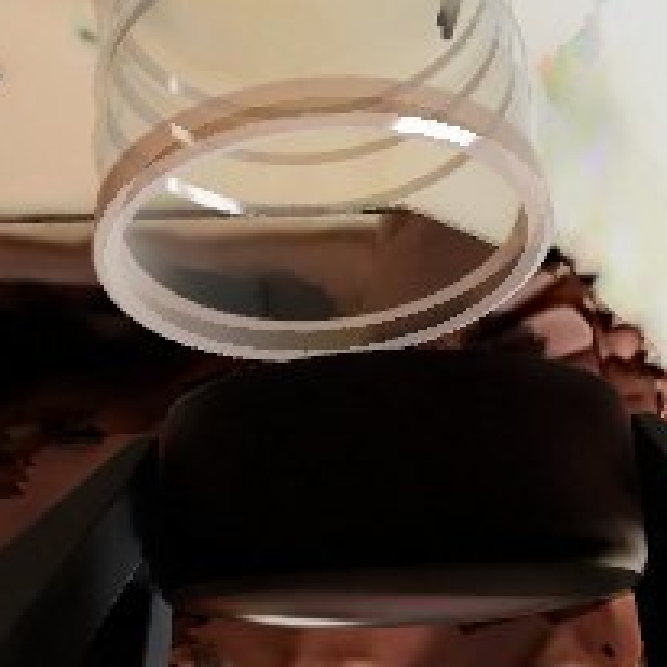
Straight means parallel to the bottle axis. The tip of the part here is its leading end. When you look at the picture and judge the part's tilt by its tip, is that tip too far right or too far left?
The tip is too far right.
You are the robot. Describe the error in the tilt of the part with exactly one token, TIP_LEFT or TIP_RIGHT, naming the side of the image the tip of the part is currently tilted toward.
TIP_RIGHT
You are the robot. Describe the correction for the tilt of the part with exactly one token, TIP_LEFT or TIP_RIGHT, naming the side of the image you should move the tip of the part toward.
TIP_LEFT
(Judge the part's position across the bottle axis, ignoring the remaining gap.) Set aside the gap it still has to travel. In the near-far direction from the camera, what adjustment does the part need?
Move it nearer the camera.
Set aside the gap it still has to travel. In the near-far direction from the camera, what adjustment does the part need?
Move it nearer the camera.
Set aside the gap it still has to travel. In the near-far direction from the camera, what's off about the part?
It's too far from the camera.
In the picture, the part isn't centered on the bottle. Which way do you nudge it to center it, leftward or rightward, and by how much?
Leftward, 5.3 mm
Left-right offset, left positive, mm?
-5.3 mm
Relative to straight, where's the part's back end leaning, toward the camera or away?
It's leaning away from the camera.
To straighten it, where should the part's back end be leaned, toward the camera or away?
It should be leaned toward the camera.
